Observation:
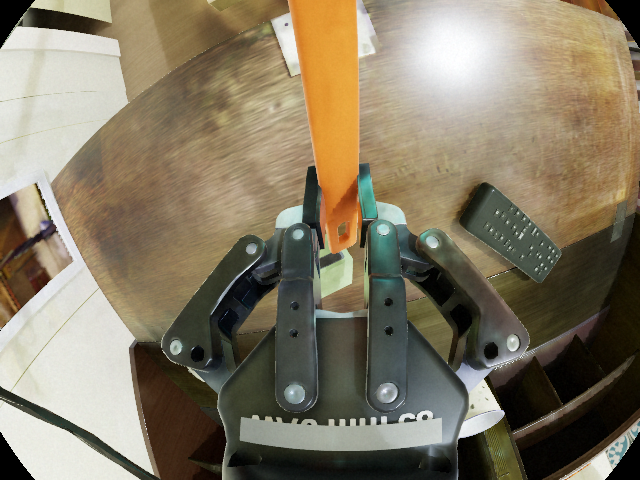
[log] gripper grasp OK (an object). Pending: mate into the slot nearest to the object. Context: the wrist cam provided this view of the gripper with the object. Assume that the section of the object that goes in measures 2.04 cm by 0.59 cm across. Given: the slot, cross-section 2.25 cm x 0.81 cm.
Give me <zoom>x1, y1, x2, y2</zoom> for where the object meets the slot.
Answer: <zoom>260, 160, 390, 290</zoom>
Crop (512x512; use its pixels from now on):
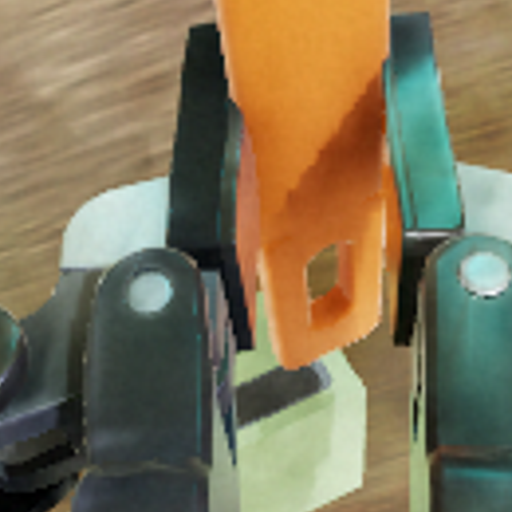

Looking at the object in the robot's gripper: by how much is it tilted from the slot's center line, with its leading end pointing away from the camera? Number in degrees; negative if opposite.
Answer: 9

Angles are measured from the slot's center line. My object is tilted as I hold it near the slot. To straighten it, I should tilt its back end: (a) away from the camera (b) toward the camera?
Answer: a

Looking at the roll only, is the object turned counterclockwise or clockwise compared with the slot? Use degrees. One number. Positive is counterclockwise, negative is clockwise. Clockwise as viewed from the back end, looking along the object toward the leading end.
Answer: -1

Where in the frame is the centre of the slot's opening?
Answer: (266, 394)

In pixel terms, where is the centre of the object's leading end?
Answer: (326, 340)

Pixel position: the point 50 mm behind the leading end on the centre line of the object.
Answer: (317, 200)

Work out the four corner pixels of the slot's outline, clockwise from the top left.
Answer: (207, 402), (306, 356), (325, 386), (224, 434)

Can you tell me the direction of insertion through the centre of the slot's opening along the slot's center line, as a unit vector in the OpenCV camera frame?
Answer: [0.09, 0.55, 0.83]

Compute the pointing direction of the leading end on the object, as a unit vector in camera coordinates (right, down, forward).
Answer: [0.11, 0.42, 0.90]

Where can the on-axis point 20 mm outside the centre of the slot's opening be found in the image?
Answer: (259, 342)

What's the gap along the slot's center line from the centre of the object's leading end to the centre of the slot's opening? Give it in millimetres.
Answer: 18.8 mm

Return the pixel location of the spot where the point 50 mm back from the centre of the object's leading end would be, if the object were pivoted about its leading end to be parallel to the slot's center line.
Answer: (319, 158)

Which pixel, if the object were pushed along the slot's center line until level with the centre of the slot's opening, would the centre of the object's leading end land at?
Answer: (328, 390)

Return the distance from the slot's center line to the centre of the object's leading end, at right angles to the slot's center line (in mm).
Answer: 12.5 mm

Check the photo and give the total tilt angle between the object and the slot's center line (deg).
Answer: 9 deg
